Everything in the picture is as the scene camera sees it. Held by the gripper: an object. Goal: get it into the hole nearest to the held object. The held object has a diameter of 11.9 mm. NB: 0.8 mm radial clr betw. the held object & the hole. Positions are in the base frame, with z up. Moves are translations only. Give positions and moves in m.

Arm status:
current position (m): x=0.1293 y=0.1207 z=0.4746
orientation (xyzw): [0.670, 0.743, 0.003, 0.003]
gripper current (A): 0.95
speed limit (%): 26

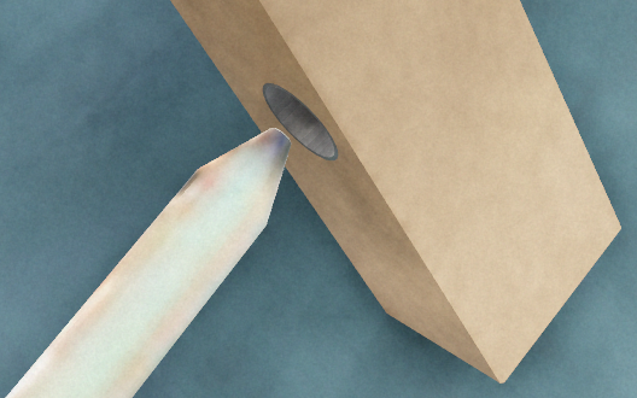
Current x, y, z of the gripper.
x=0.1293 y=0.1207 z=0.4746
